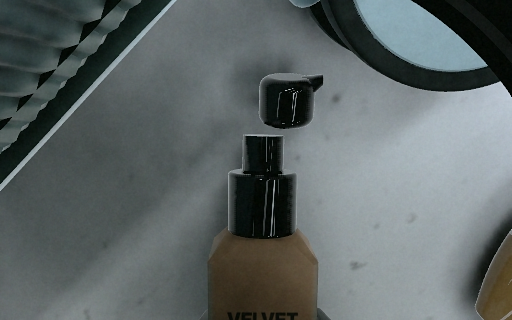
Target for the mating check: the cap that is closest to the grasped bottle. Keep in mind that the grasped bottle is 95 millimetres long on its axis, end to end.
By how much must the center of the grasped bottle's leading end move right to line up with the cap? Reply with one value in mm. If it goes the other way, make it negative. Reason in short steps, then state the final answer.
Leading end at (263, 135), cap at (285, 123)
Gap along the axis ≈ 3.2 mm
Pushed straight in, it lands at (263, 123)
Its miss has a component of 21.7 px left
Scale that way ≈ 3.66 px/mm
Offset = 21.7 / 3.66 = 5.9 mm
So: 5.9
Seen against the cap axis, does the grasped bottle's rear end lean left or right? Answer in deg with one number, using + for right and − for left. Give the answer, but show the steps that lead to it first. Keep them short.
Leading end at (263, 135)
50 mm back along its center line: (261, 311)
If it were straight, that would be at (258, 289)
The difference has a component of 4.3 px right
At about 3.37 px/mm, that's 4.3 / 3.37 = 1.3 mm
Its rear end leans asin(1.3 / 50) = 1° that way, so its leading end points left
So: 1
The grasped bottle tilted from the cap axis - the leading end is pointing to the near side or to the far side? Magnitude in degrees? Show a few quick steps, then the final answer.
Leading end at (263, 135)
50 mm back along its center line: (261, 311)
If it were straight, that would be at (258, 289)
The difference has a component of 26.5 px to the near side
At about 2.07 px/mm, that's 26.5 / 2.07 = 12.8 mm
Its rear end leans asin(12.8 / 50) = 15° that way, so its leading end points to the far side
So: Far side, 15 deg
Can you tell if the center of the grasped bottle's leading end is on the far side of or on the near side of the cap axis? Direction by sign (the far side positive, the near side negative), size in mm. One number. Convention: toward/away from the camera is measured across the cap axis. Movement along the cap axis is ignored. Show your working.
Leading end at (263, 135), cap at (285, 123)
Gap along the axis ≈ 3.2 mm
Pushed straight in, it lands at (263, 123)
Its miss has a component of 1.7 px to the near side
Scale that way ≈ 1.02 px/mm
Offset = 1.7 / 1.02 = 1.7 mm
So: -1.7
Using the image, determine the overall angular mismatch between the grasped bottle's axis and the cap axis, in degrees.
15 deg
